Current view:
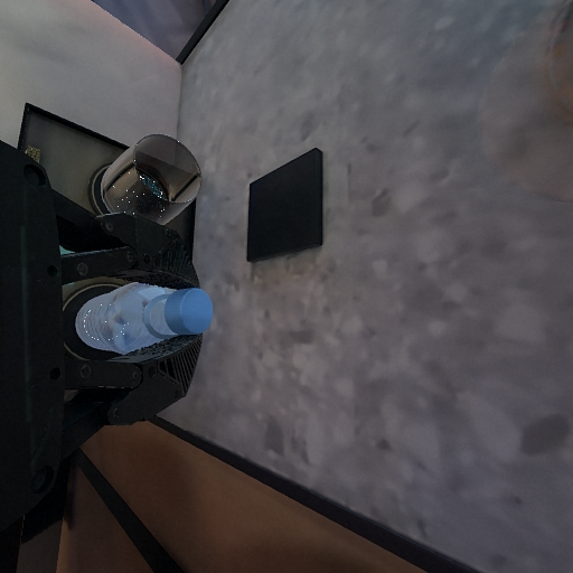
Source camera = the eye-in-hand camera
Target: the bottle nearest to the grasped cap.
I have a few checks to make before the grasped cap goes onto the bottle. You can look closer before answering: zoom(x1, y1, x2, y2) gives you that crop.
zoom(90, 280, 210, 400)
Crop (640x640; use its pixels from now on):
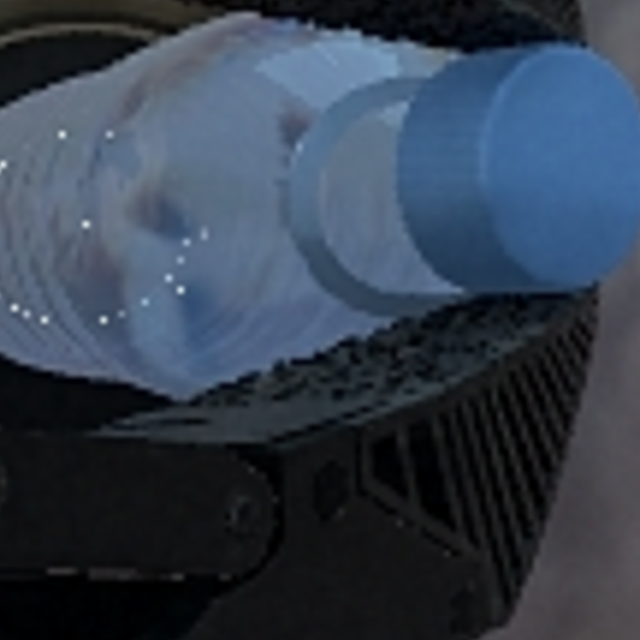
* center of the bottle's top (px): [449, 193]
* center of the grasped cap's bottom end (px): [492, 172]
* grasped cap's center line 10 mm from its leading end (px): [552, 167]
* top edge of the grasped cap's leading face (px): [484, 51]
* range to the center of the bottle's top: 21.1 cm
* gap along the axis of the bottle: 7 mm
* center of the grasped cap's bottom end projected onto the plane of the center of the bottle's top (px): [467, 175]

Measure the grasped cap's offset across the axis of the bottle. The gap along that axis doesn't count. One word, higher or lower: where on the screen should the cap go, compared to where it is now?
lower

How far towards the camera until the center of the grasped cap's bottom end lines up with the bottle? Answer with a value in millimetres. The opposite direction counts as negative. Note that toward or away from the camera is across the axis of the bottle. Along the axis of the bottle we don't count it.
2

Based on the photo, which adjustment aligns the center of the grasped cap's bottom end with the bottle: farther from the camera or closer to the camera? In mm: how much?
2 mm closer

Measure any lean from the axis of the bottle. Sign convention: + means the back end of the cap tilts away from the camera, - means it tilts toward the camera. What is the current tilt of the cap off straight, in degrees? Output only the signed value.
+17.5

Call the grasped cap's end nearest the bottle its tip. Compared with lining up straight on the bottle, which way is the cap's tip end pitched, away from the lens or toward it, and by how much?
Toward the lens, 17.5°
